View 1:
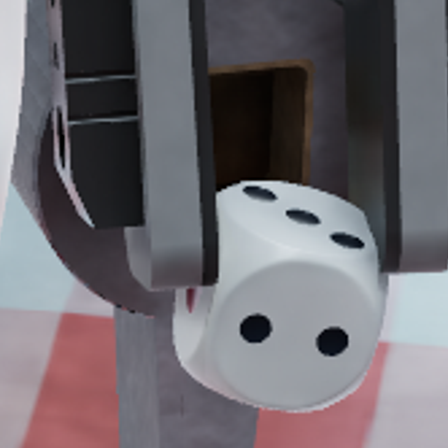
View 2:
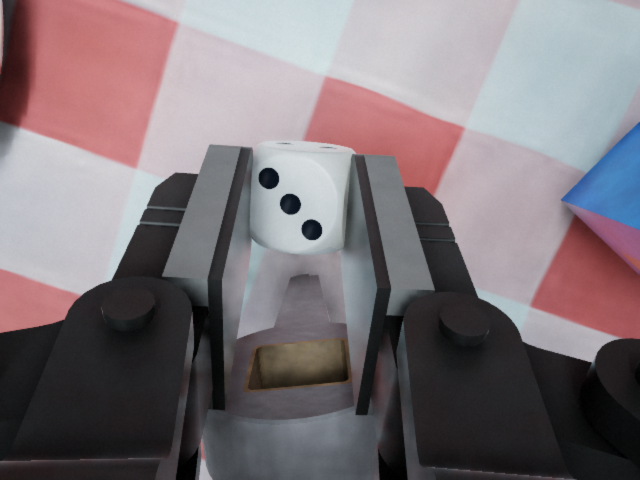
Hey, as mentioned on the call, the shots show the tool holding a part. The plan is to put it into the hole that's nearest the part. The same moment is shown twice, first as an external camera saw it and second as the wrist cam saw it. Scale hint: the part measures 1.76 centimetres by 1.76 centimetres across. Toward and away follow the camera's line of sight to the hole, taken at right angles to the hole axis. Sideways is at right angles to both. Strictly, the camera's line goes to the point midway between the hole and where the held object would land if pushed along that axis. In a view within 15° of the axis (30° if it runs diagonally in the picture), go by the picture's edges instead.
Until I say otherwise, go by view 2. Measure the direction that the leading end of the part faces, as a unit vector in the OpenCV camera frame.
[-0.07, 0.96, 0.26]

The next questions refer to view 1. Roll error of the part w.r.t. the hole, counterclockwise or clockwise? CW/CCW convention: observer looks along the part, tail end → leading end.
clockwise

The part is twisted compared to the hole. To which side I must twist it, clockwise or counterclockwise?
Counterclockwise

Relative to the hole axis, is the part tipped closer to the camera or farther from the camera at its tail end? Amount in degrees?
closer, 6.2°

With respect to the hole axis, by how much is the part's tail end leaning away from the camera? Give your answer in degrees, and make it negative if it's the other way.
-6.2

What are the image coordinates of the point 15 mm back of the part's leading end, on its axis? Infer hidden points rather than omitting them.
(290, 323)

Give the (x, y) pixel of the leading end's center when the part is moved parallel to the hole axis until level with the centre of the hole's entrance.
(197, 156)

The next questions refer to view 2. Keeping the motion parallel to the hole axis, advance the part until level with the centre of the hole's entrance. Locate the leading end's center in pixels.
(312, 361)

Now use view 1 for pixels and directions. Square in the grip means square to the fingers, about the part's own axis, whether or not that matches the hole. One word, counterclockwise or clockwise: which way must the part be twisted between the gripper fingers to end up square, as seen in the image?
counterclockwise

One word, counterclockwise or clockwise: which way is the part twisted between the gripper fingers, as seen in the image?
clockwise

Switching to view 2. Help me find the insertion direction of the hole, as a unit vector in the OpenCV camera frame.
[0.10, 0.96, 0.24]

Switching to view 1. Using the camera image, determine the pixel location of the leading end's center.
(267, 257)

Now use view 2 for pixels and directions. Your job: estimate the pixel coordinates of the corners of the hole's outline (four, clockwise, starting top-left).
(256, 347), (344, 338), (349, 381), (246, 390)

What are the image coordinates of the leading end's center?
(300, 242)

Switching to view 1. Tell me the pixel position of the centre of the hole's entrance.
(221, 151)

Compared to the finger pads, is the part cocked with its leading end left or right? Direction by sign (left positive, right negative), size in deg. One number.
-0.2

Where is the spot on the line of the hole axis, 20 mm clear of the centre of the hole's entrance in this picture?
(280, 235)

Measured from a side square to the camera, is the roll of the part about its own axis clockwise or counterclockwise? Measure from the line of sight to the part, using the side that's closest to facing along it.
clockwise

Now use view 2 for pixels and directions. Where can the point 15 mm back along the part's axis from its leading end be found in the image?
(305, 160)

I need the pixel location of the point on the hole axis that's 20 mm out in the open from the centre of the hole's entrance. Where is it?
(288, 263)

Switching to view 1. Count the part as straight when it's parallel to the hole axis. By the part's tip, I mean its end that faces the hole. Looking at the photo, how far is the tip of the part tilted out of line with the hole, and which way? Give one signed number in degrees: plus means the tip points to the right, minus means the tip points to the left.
7.3°

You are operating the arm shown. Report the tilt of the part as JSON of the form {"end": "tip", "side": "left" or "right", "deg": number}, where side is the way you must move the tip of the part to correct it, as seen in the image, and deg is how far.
{"end": "tip", "side": "left", "deg": 7.3}

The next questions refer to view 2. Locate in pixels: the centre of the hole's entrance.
(299, 362)

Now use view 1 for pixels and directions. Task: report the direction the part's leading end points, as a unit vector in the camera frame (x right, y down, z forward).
[-0.18, -0.40, 0.90]

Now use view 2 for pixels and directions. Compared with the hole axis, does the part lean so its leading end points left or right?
left

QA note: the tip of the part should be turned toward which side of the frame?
Right
